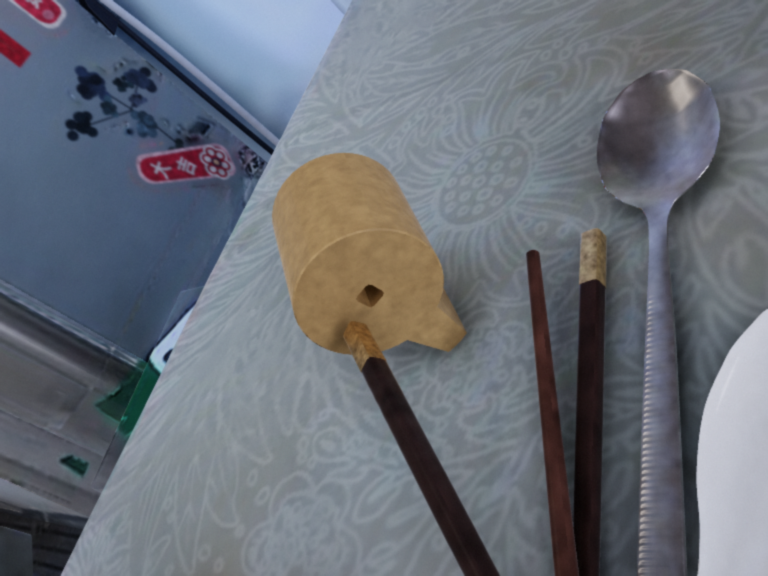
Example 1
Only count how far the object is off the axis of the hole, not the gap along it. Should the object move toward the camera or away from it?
toward
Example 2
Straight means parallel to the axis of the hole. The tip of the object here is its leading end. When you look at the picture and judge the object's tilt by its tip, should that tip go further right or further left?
The tip should go further right.
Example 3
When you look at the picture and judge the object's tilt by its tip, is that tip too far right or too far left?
The tip is too far left.
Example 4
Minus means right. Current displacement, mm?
8.8 mm
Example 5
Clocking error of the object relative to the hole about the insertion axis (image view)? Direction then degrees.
CCW 12 deg
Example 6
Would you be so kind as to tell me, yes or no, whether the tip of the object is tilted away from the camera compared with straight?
Yes
